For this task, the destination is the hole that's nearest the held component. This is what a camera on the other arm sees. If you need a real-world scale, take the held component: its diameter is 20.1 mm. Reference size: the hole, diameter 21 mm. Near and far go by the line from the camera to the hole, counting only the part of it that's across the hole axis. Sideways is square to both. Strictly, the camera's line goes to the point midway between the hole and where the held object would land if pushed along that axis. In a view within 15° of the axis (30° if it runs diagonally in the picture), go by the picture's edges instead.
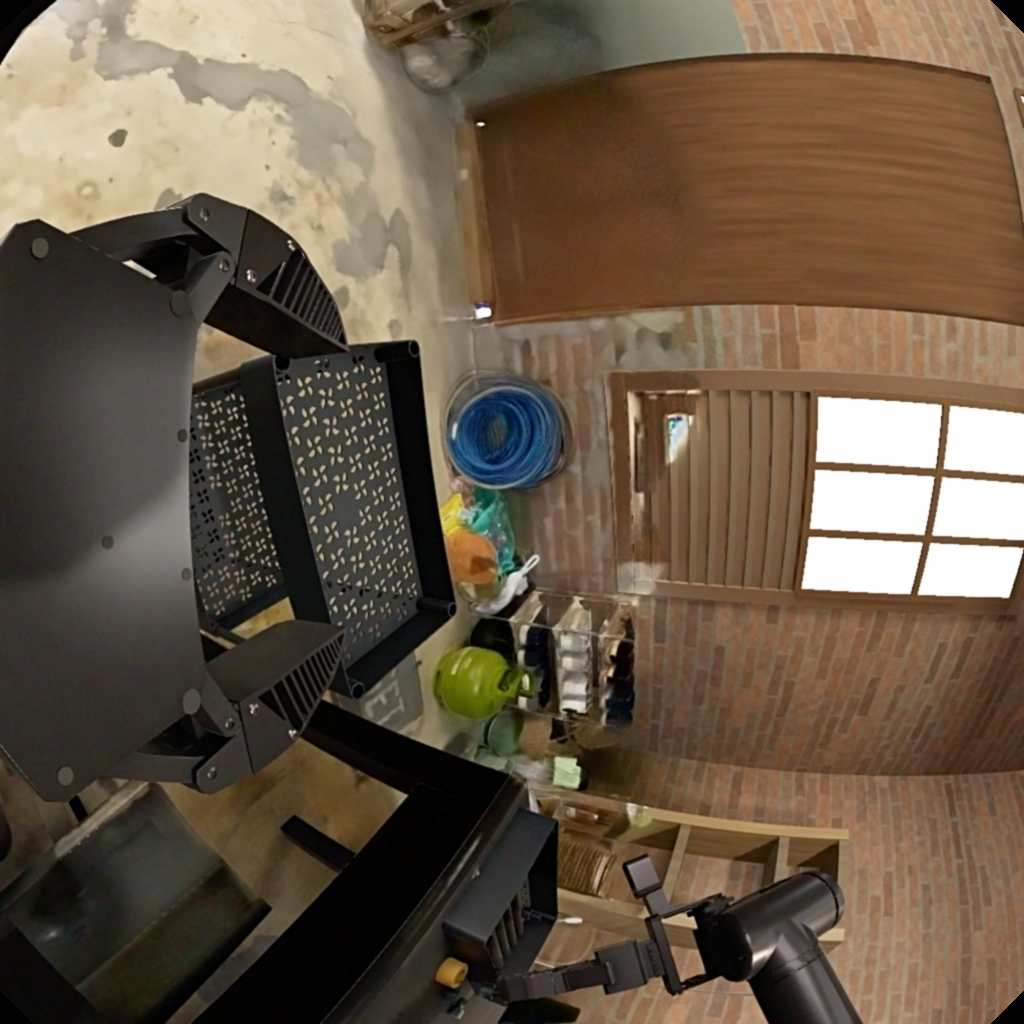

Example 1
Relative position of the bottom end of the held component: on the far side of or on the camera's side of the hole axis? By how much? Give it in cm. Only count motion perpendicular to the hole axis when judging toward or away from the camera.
Can't tell exactly from this view: probably between 1.10 cm to the camera's side and 0.60 cm to the far side. I'd look again from closer, or from another side.

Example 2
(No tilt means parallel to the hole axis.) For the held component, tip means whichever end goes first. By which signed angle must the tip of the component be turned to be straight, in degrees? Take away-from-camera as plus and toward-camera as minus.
+9°

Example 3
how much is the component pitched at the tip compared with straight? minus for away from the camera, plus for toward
+9°

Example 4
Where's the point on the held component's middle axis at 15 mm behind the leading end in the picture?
(494, 992)

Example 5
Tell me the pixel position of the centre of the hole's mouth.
(460, 976)

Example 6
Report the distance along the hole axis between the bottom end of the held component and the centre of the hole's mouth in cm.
3.04 cm

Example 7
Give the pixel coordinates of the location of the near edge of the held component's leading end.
(479, 988)

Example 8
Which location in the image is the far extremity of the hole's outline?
(462, 977)

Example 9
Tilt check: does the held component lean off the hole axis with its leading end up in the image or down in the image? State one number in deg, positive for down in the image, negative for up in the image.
13

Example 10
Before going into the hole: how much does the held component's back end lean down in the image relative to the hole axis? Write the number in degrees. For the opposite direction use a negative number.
-13

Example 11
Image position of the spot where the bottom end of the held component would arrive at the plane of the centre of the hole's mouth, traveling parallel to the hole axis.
(456, 978)

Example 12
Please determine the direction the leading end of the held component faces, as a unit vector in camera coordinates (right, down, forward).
[-0.98, -0.07, 0.19]

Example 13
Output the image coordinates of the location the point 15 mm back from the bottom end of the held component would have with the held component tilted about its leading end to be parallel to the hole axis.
(493, 994)
